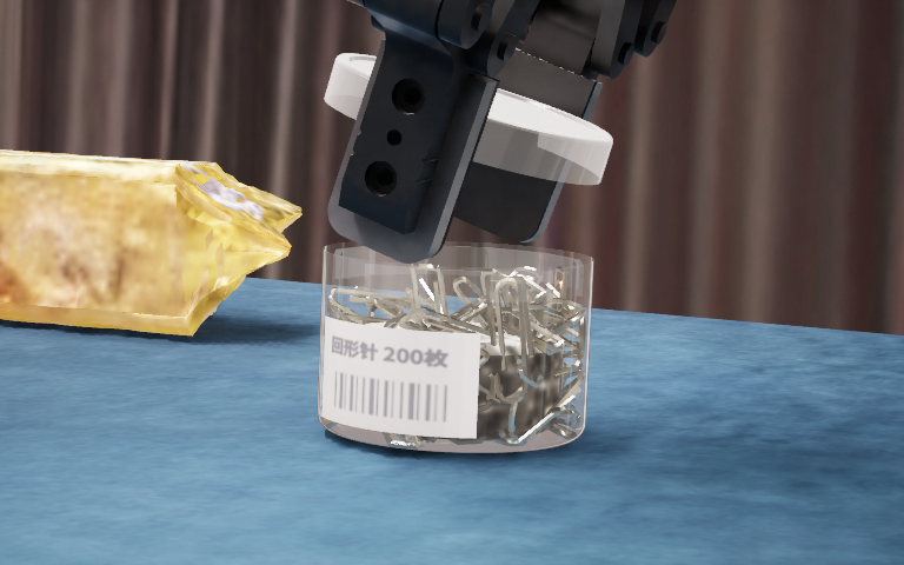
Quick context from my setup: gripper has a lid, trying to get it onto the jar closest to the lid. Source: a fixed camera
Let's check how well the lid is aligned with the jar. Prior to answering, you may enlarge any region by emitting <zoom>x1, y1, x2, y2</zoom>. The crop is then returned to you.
<zoom>290, 30, 700, 440</zoom>
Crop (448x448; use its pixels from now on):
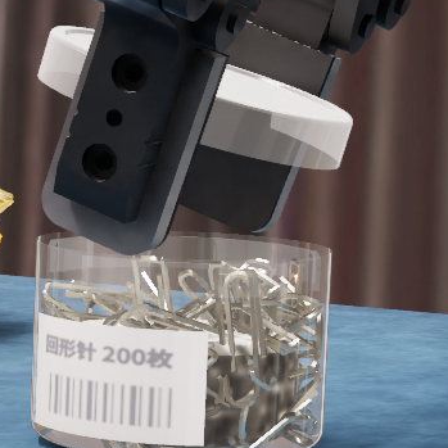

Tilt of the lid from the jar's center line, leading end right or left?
Left

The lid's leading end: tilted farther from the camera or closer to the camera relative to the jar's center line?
Farther

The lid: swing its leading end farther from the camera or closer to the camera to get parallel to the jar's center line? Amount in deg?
Closer, 4°

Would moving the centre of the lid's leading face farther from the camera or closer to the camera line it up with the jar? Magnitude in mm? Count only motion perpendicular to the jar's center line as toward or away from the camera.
Unclear from this view: somewhere between 5 mm closer and 5 mm farther. I'd look again from closer, or from another side.

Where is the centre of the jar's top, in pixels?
(184, 248)

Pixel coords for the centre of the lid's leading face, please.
(189, 119)

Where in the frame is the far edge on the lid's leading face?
(192, 101)

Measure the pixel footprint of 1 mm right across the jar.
5.5

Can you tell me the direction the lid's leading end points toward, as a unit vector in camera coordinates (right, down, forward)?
[-0.29, 0.94, 0.18]

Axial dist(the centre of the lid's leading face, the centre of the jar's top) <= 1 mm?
No

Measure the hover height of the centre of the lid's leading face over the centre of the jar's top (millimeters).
24 mm

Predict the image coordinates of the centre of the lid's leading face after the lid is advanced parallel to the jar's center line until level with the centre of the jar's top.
(183, 249)
